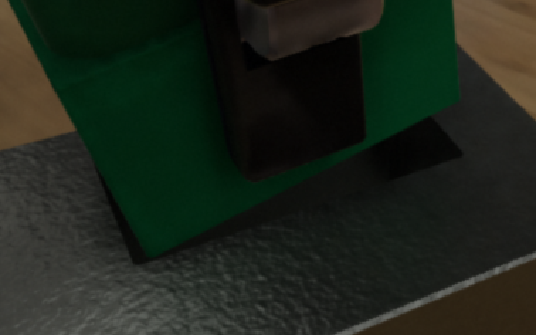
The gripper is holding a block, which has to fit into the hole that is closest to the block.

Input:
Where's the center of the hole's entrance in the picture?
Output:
(280, 153)
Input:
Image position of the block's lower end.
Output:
(279, 126)
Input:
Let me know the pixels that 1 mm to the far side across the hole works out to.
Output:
3.3
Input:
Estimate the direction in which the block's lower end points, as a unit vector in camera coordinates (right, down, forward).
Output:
[0.07, 0.68, 0.73]
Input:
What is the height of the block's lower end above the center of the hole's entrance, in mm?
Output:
6.8 mm
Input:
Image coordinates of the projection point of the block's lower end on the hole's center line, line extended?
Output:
(278, 126)
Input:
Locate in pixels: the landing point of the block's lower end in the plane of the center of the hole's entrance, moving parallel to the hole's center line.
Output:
(281, 153)
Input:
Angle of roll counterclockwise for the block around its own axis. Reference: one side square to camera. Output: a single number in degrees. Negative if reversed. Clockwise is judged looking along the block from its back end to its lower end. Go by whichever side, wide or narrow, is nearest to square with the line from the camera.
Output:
14
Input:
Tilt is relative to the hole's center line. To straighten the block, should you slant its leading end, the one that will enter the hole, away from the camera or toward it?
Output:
toward
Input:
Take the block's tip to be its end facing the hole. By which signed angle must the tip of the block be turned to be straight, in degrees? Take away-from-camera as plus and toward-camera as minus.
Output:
-4°
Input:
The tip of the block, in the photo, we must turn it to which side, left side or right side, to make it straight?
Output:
left
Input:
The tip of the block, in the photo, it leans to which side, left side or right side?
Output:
right
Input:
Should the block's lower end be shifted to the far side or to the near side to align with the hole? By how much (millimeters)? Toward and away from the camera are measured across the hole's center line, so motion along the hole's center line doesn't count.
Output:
Near side, 0.2 mm
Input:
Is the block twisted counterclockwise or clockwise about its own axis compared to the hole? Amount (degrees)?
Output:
Counterclockwise, 4°
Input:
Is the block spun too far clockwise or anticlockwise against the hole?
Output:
anticlockwise
